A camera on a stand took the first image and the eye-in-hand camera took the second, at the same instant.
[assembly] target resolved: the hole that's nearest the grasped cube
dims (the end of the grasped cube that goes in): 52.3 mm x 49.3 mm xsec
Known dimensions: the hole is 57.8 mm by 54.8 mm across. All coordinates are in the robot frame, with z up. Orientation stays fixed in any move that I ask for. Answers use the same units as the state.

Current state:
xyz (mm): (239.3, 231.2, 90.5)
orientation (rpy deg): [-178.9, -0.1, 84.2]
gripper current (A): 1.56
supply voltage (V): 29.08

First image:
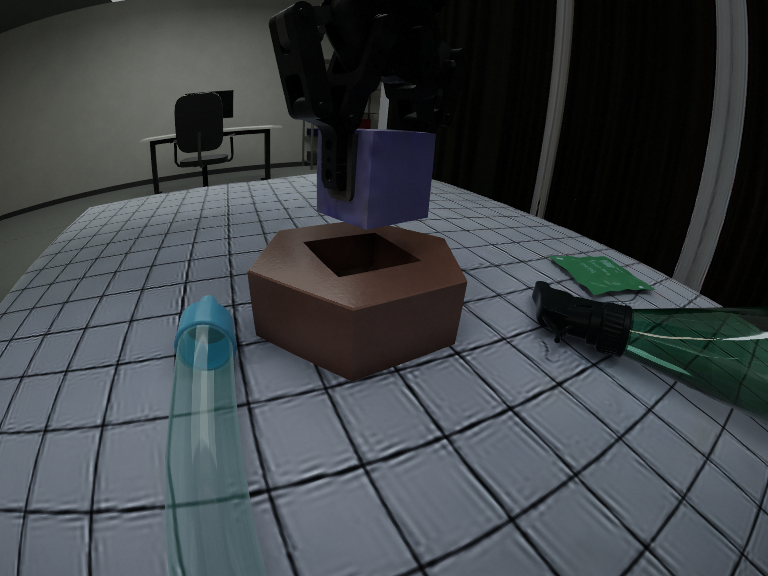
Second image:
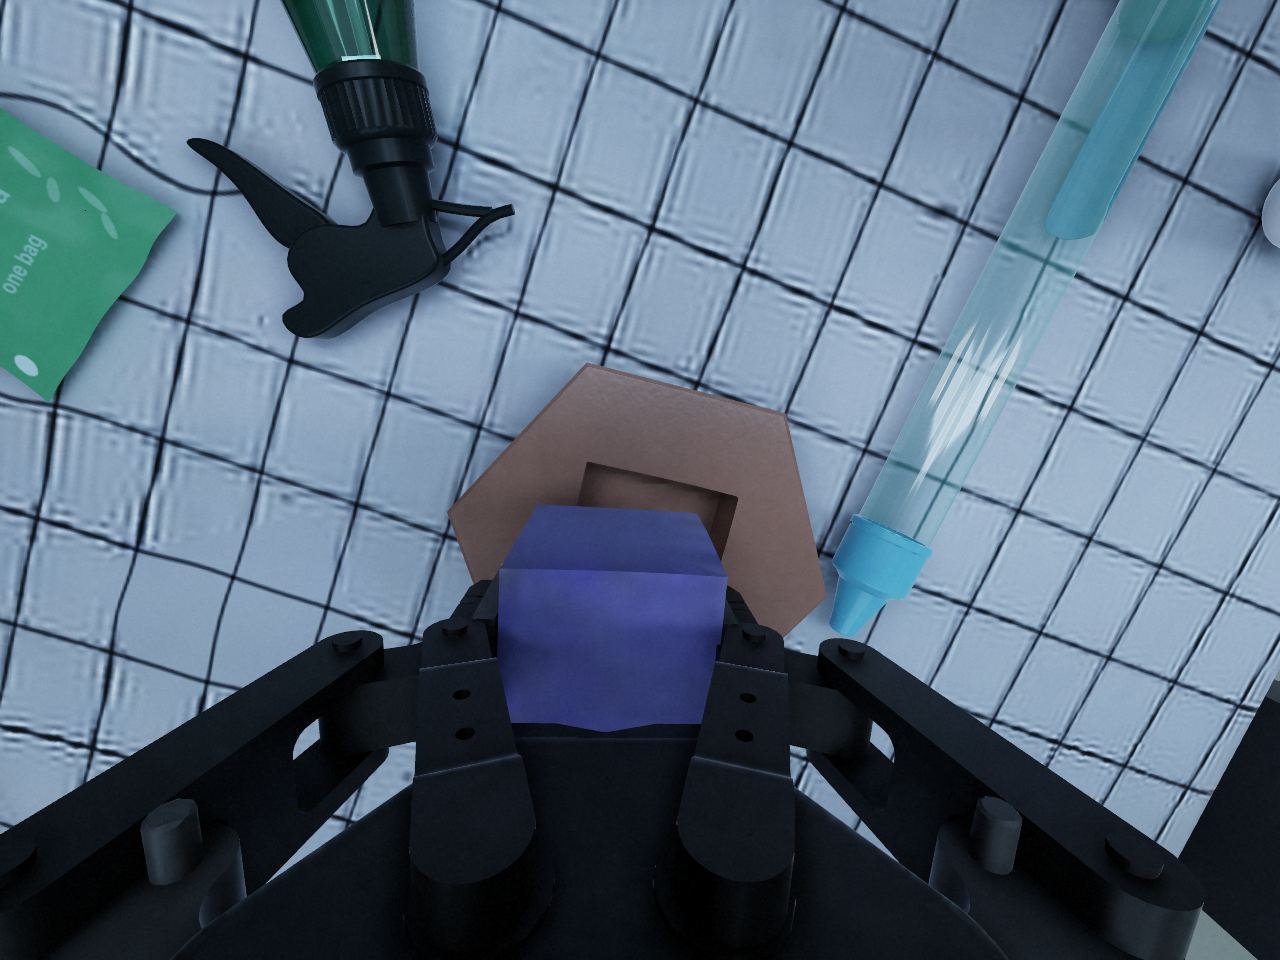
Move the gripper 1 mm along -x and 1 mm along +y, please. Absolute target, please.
(238.3, 232.2, 90.5)
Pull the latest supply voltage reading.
29.08 V
